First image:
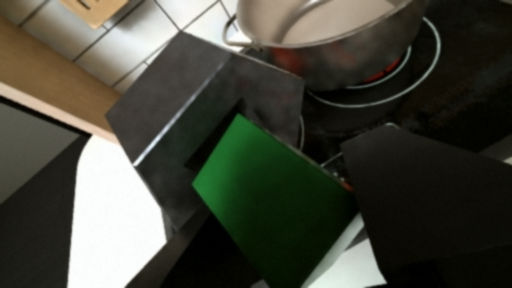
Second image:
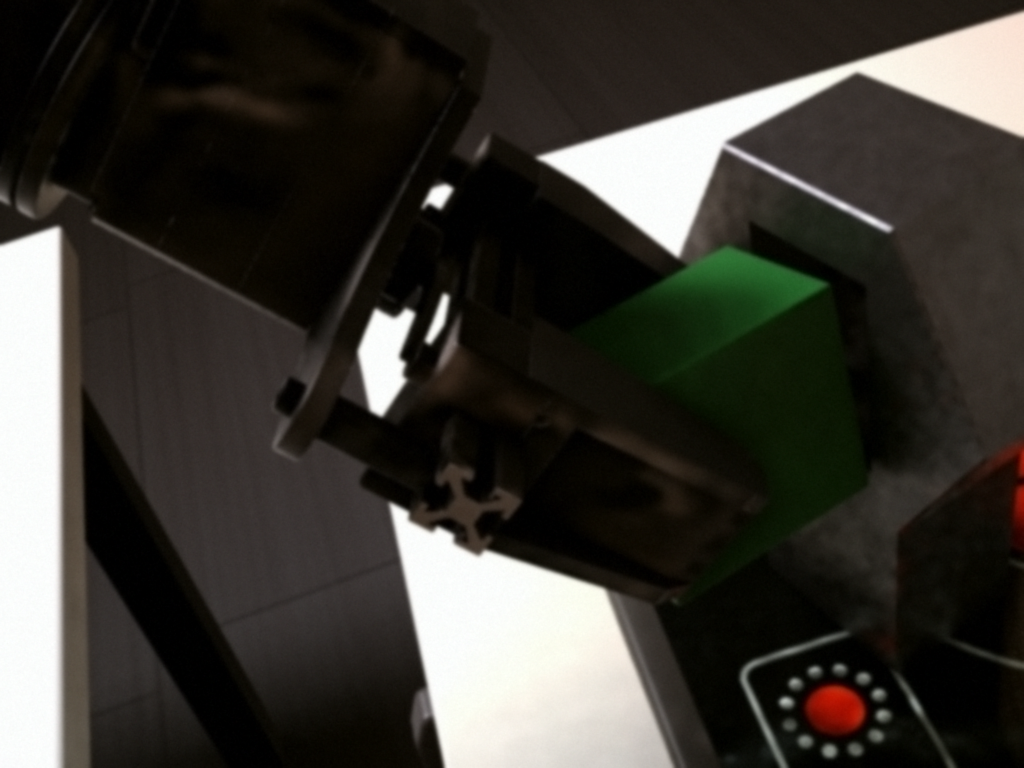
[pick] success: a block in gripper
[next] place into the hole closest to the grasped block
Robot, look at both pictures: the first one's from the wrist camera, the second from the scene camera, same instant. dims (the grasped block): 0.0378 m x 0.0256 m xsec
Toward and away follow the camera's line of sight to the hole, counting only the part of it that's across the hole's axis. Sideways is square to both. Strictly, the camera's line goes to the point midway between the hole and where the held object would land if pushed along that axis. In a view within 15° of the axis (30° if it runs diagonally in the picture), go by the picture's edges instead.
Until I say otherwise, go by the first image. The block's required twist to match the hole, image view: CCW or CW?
CW

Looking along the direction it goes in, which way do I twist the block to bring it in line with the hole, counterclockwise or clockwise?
Twist it 11° clockwise.

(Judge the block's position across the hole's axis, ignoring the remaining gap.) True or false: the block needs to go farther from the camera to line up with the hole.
False

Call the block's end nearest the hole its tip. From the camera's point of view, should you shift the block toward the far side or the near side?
The near side

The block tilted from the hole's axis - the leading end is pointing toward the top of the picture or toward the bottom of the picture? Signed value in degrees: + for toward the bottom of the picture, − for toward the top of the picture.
-1

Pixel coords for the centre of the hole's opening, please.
[243, 155]

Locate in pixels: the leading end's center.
[249, 161]

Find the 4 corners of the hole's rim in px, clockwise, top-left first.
[241, 96], [282, 147], [244, 194], [182, 166]

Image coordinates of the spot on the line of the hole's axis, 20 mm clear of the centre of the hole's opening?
[283, 189]

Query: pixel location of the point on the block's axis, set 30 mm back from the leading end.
[316, 220]

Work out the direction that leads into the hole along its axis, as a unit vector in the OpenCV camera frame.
[-0.65, -0.50, 0.57]

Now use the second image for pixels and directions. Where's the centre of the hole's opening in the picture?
[810, 348]

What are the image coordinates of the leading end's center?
[798, 363]

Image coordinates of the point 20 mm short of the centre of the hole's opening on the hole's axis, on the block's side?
[714, 406]

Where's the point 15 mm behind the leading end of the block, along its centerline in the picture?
[726, 406]

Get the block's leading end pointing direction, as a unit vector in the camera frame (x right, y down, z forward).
[0.84, -0.46, 0.29]

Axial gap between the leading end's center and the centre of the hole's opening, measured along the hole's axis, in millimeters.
2.5 mm

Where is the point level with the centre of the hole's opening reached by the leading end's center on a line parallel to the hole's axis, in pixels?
[810, 356]

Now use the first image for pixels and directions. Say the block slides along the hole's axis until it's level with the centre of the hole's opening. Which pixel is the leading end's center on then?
[245, 157]

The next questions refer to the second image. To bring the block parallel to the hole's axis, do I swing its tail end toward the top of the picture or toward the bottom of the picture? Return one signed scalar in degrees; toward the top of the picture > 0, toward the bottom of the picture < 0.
-1
